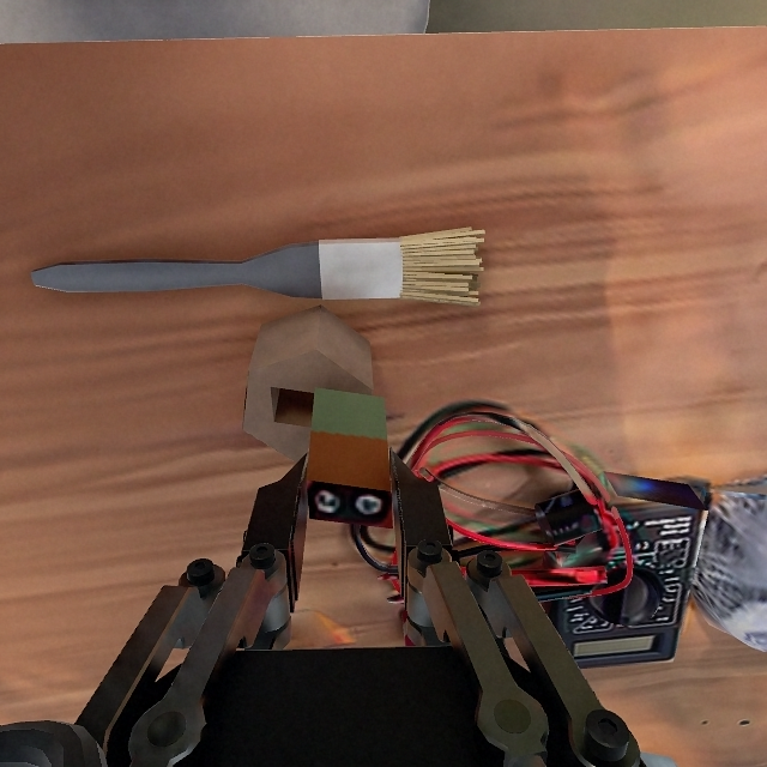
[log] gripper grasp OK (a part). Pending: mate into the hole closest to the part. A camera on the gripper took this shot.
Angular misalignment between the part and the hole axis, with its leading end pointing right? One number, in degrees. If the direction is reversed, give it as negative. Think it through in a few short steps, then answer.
Leading end at [351, 410]
30 mm back along its center line: [351, 465]
If it were straight, that would be at [352, 461]
The difference has a component of 0.8 px left
At about 3.06 px/mm, that's 0.8 / 3.06 = 0.3 mm
Its tail end leans asin(0.3 / 30) = 1° that way, so its leading end points right
So: 1
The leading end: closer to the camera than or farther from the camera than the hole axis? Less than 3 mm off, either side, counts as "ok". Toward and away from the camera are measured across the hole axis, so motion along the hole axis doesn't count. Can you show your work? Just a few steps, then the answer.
Leading end at [351, 410], hole at [306, 410]
Gap along the axis ≈ 12.8 mm
Pushed straight in, it lands at [351, 391]
Its miss has a component of 20.0 px closer to the camera
Scale that way ≈ 2.15 px/mm
Offset = 20.0 / 2.15 = 9.3 mm
So: closer
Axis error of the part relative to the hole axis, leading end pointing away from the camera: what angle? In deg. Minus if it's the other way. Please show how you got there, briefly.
If it were straight, the part would be seen about 34° from end-on
It's seen about 37° from end-on
Its tail end leans 37 - 34 = 3° farther from the camera, so its leading end points closer to the camera
So: -3
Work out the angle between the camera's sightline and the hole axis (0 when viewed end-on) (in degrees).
34 deg
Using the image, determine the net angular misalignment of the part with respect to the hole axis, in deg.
4 deg
